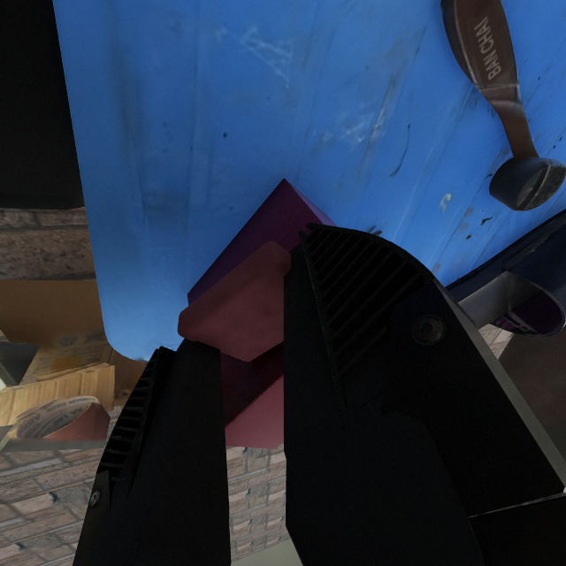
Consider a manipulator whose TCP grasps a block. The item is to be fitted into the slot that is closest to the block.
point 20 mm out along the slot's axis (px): (258, 306)

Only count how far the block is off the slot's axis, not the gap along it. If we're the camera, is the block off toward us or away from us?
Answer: toward us

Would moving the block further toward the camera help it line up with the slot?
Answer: No
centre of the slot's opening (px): (290, 321)

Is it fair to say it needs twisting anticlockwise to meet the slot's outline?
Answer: Yes

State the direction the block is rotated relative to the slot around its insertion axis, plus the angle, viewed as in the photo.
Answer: clockwise, 12.2°
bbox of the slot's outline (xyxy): [247, 265, 344, 374]
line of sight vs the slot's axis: 47.1°
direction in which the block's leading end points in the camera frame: [0.66, 0.44, 0.61]
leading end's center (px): (289, 327)

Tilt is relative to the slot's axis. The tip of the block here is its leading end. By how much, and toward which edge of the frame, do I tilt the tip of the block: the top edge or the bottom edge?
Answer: 3.7° toward the top edge

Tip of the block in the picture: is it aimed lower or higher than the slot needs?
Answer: lower

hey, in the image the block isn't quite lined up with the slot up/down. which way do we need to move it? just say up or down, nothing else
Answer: up

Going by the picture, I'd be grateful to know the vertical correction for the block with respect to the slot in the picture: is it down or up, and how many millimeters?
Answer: Up, 2.8 mm
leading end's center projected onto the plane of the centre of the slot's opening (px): (299, 331)
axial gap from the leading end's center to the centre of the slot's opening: 6.3 mm
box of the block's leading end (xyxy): [247, 286, 342, 364]
